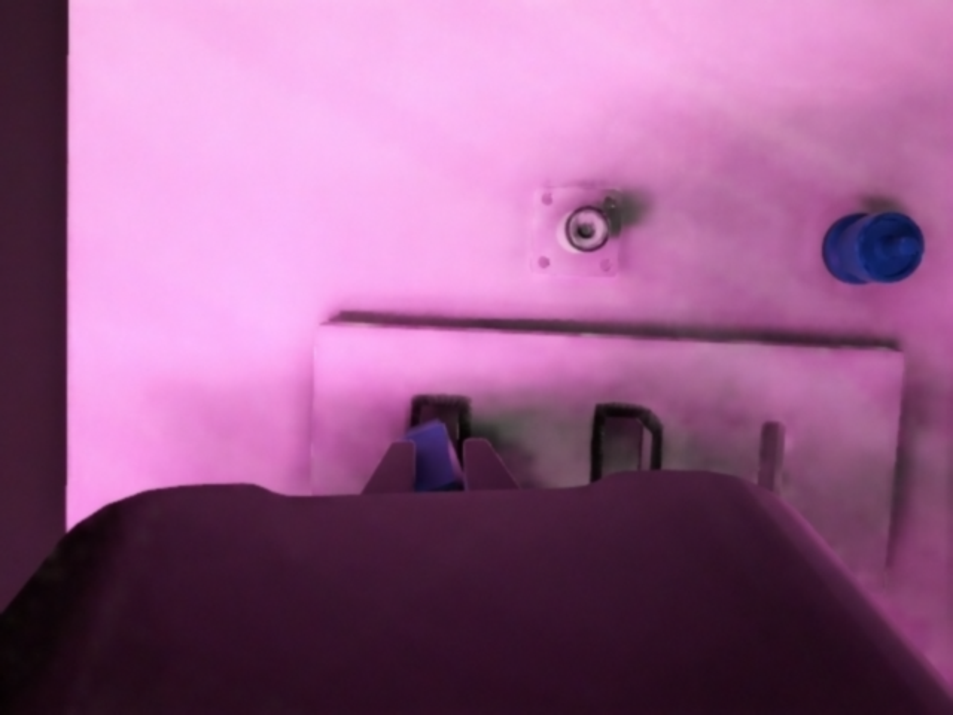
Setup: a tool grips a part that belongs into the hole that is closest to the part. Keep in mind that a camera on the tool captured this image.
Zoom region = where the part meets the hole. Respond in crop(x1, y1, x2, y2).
crop(340, 350, 570, 580)
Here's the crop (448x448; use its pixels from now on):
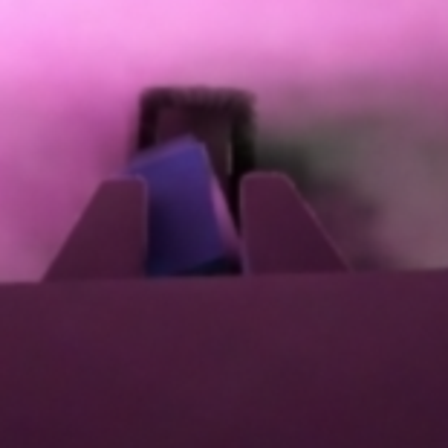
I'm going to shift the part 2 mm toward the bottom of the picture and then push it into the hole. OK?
No. That move goes the wrong way. Swing the part's rear end 5.5° toward the top of the picture, pivoting on its leading end. Roll it 22.6° clockwise, as seen from its rear end. Shift the part 2 mm toward the top of the picture. Then guide it straight in.
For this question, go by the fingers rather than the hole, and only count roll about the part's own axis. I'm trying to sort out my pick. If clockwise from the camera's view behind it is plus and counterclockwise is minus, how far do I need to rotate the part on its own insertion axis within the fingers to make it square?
18.8°
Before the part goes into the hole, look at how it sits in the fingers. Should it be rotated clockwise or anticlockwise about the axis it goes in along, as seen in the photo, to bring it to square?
It should be rotated clockwise.
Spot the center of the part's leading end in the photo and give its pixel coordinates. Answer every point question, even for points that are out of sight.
(194, 226)
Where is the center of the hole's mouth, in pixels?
(191, 205)
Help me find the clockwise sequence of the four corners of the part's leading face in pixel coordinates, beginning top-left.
(131, 153), (192, 131), (255, 298), (195, 319)
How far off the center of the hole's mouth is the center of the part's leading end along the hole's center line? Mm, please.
Can't tell exactly from nearly end-on: probably 0 to 17 mm. A look from the side would settle it.
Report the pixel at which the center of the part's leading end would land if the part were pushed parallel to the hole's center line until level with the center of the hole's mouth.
(194, 222)
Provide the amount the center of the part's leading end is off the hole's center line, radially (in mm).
2 mm
